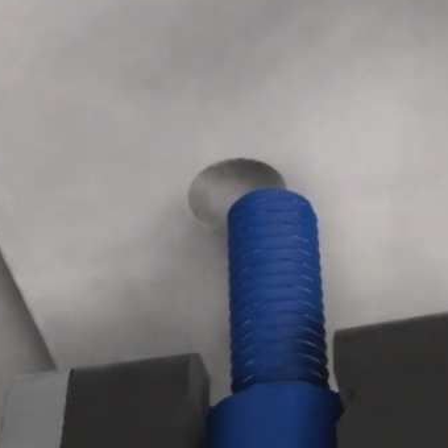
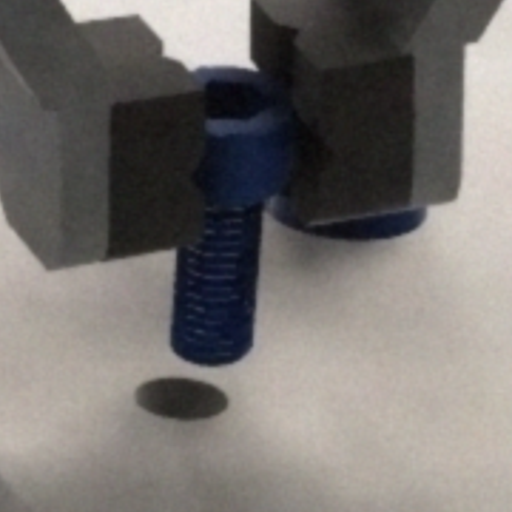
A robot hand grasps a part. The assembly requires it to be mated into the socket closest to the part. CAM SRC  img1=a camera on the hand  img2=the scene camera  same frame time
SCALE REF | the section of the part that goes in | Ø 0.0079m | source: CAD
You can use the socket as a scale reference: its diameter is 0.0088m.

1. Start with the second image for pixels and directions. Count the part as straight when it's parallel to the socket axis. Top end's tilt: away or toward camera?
toward
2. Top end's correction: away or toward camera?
away
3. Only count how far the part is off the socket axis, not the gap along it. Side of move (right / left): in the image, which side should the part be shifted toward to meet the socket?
Left
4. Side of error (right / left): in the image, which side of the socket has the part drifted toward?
Right
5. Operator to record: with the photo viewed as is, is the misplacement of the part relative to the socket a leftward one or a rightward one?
Rightward
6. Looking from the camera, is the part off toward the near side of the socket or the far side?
Far side
